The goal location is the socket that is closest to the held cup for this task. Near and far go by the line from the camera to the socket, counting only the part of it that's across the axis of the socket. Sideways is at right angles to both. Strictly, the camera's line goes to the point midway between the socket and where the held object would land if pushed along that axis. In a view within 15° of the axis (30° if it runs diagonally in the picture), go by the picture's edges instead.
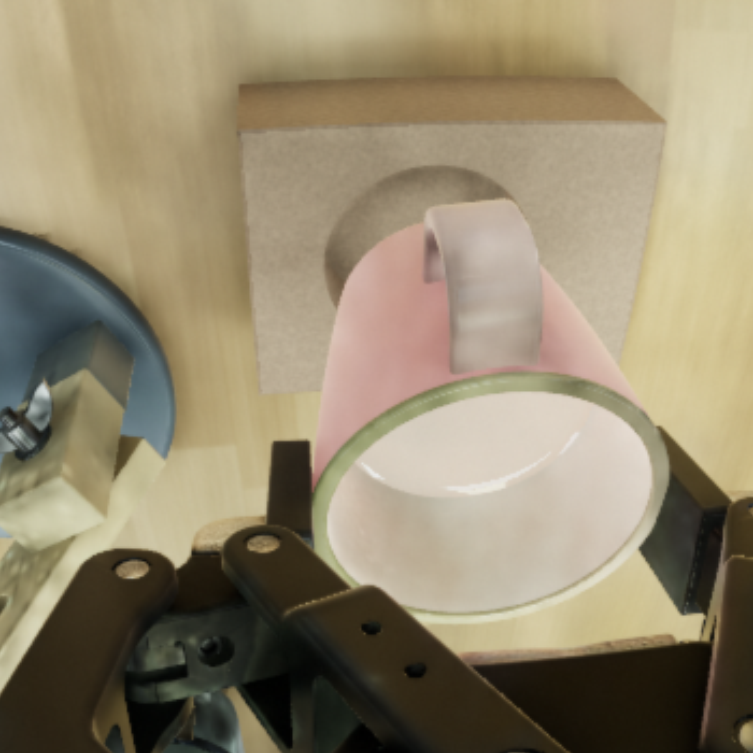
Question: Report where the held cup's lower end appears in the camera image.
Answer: [442, 308]
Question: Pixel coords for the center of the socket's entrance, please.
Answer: [429, 262]
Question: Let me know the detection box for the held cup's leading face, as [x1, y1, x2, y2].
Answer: [339, 216, 543, 388]
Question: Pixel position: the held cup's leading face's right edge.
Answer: [541, 276]
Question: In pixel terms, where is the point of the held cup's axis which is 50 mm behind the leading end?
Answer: [479, 457]
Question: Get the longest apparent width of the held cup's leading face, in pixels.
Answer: 206 px
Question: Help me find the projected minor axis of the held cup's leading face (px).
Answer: 169 px
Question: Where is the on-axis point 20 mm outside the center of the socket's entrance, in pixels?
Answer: [443, 300]
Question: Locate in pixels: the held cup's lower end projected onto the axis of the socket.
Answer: [459, 345]
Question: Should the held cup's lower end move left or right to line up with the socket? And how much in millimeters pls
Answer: right, 0.8 mm
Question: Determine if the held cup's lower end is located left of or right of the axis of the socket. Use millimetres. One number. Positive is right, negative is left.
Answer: -0.8
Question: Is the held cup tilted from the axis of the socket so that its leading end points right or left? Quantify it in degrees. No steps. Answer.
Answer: right, 3°
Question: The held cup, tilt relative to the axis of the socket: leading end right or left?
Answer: right
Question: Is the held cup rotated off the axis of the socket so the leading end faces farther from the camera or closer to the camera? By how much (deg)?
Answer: 0°
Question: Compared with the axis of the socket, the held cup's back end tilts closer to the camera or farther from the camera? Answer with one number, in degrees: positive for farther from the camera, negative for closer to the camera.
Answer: 0
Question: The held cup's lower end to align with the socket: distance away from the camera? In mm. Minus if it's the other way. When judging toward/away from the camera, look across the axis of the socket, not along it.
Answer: 12.2
